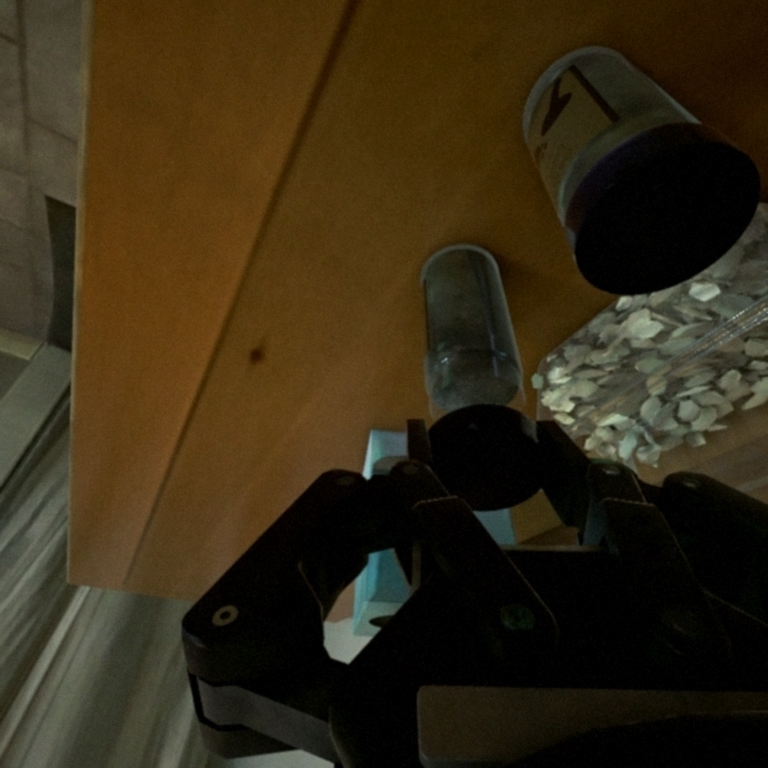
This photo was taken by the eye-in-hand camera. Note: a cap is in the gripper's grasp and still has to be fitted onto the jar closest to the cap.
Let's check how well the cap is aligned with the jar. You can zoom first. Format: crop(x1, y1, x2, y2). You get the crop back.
crop(370, 310, 610, 550)
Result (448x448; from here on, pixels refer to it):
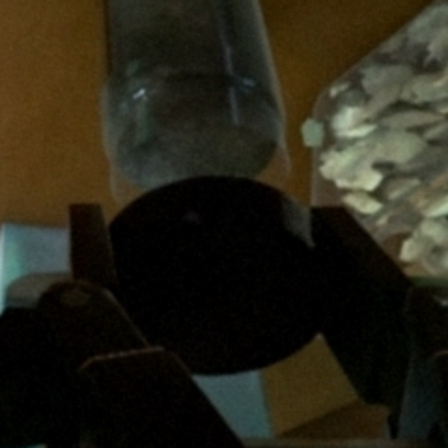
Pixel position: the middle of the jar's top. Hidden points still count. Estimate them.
[195, 151]
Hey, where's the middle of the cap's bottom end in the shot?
[208, 257]
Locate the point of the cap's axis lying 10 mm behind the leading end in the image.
[213, 295]
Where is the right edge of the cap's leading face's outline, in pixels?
[321, 245]
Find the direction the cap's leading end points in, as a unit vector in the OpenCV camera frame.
[0.07, -0.61, 0.79]
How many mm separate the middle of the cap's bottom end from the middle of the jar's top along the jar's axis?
29.5 mm
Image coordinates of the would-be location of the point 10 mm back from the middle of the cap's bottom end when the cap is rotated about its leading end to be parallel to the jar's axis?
[214, 301]
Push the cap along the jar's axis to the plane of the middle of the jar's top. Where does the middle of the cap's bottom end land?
[192, 146]
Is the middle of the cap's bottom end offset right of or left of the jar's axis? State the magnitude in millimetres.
Left, 0.5 mm
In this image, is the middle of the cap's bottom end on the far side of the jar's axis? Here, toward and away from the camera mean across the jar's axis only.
No
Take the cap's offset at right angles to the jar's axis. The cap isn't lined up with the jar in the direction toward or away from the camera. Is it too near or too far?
Too near
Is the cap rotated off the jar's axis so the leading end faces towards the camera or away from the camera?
Away
